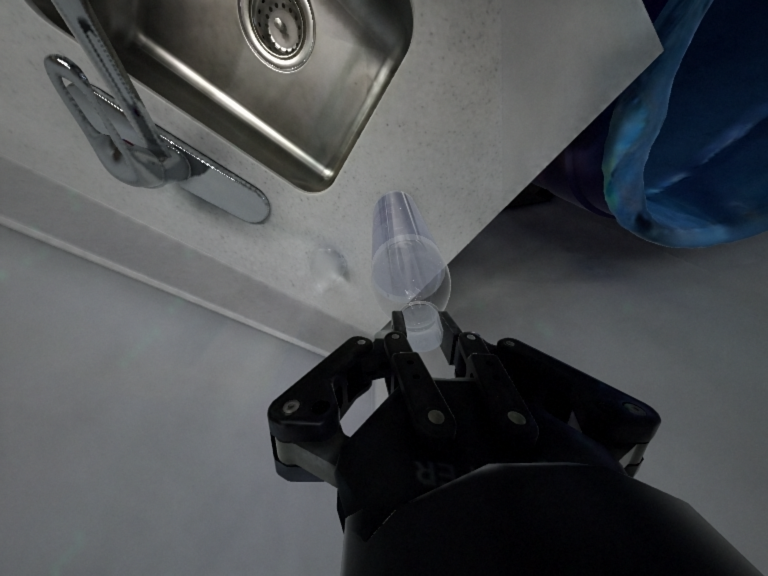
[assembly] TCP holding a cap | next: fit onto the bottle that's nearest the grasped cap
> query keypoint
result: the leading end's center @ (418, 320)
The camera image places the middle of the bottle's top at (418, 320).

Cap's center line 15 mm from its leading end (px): (421, 335)
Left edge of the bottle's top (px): (396, 324)
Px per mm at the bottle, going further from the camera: 1.0
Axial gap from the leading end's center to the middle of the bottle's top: 1.9 mm
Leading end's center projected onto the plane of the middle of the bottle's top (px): (418, 318)
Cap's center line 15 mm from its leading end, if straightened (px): (422, 335)

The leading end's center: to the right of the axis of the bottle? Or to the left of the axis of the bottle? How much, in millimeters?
Right, 0.3 mm
